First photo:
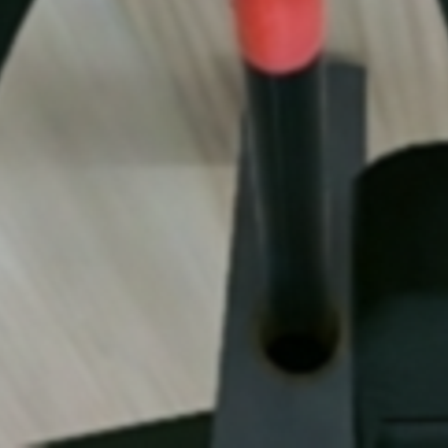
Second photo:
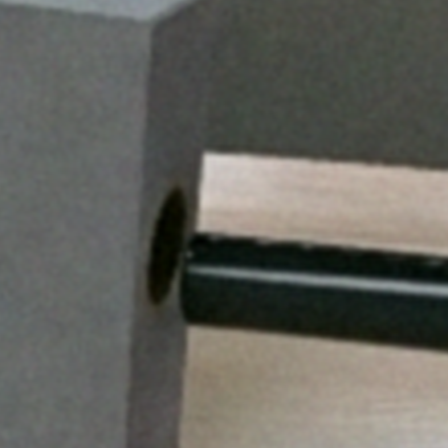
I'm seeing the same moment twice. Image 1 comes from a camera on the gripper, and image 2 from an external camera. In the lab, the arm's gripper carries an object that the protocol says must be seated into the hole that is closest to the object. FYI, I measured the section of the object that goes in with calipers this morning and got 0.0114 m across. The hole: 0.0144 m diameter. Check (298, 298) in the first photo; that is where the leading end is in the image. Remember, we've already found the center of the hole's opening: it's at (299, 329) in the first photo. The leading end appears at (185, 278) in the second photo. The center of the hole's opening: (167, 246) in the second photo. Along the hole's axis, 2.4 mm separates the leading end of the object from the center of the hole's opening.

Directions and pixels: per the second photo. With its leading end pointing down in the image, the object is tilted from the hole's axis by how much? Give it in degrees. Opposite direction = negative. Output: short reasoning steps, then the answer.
Leading end at (185, 278)
20 mm back along its center line: (353, 295)
If it were straight, that would be at (350, 311)
The difference has a component of 16.1 px up in the image
At about 8.6 px/mm, that's 16.1 / 8.6 = 1.9 mm
Its back end leans asin(1.9 / 20) = 5° that way, so its leading end points down in the image
Final answer: 5
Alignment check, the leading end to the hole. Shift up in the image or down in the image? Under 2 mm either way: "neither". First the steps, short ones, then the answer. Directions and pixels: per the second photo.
Leading end at (185, 278), hole at (167, 246)
Gap along the axis ≈ 2.4 mm
Pushed straight in, it lands at (166, 274)
Its miss has a component of 27.5 px down in the image
Scale that way ≈ 8.44 px/mm
Offset = 27.5 / 8.44 = 3.3 mm
Final answer: up
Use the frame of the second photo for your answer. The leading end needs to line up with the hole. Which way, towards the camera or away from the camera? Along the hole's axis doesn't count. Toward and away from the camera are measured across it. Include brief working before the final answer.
The second photo: leading end at (185, 278), hole at (167, 246)
The first photo: leading end at (298, 298), hole at (299, 329)
Let g be the gap along the axis, d the offset away from the second photo's camera, and s the offset downward in the second photo
s ≈ 3.3 mm
In the second photo it looks 2.9 mm out along the axis: 0.97 g + 0.26 d = 2.9
In the first photo it looks -0.6 mm across the axis (right is positive): -0.92 d + 0.38 s = -0.6
Solving: g = 2.4 mm, d = 2.0 mm
Final answer: towards
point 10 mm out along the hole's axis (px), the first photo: (302, 298)
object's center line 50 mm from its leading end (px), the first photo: (288, 146)
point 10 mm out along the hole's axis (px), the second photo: (249, 262)
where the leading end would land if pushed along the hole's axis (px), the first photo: (298, 306)
